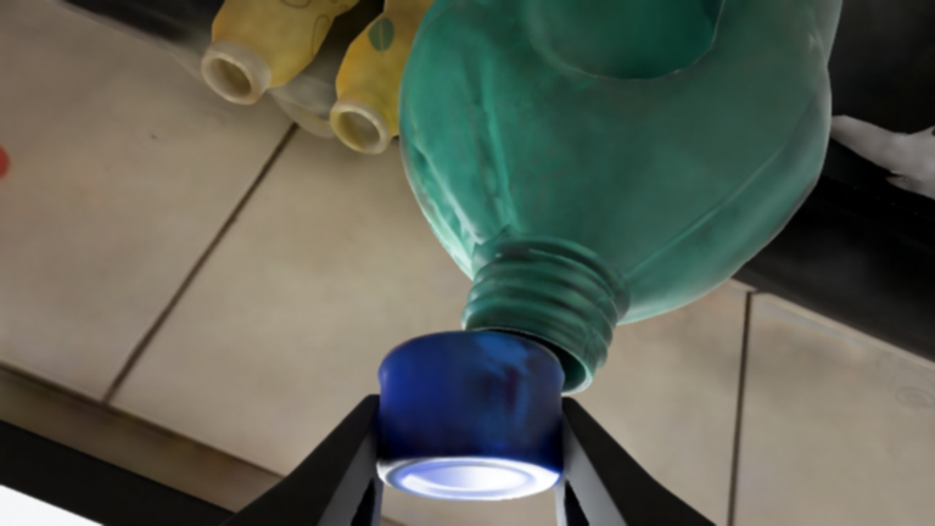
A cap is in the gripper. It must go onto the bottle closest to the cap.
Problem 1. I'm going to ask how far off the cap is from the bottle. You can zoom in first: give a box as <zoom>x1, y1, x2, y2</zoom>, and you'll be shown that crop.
<zoom>310, 156, 680, 526</zoom>
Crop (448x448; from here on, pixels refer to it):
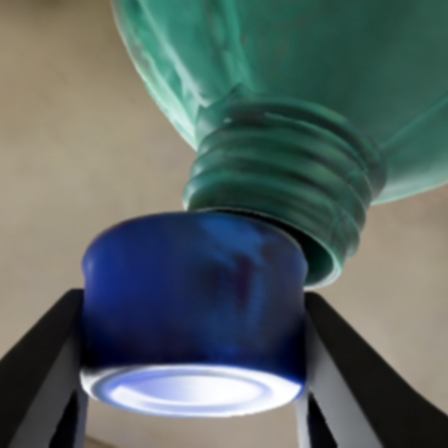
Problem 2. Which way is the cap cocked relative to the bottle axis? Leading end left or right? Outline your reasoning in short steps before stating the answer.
Leading end at [194, 260]
20 mm back along its center line: [192, 392]
If it were straight, that would be at [150, 384]
The difference has a component of 42.7 px right
At about 7.06 px/mm, that's 42.7 / 7.06 = 6.0 mm
Its rear end leans asin(6.0 / 20) = 17° that way, so its leading end points left
Final answer: left
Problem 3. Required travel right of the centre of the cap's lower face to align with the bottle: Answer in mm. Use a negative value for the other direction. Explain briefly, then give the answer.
Leading end at [194, 260], bottle at [259, 250]
Gap along the axis ≈ 6.8 mm
Pushed straight on, it lands at [207, 223]
Its miss has a component of 57.9 px left
Scale that way ≈ 6.15 px/mm
Offset = 57.9 / 6.15 = 9.4 mm
Final answer: 9.4
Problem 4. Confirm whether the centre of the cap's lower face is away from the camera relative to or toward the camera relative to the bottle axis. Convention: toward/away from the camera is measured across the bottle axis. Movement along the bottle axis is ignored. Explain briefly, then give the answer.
Leading end at [194, 260], bottle at [259, 250]
Gap along the axis ≈ 6.8 mm
Pushed straight on, it lands at [207, 223]
Its miss has a component of 8.5 px toward the camera
Scale that way ≈ 2.61 px/mm
Offset = 8.5 / 2.61 = 3.3 mm
Final answer: toward
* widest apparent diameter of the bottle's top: 167 px
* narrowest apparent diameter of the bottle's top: 70 px
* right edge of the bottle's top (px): [340, 278]
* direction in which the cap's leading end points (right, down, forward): [0.02, -0.83, 0.56]
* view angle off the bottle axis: 65°
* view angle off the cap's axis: 67°
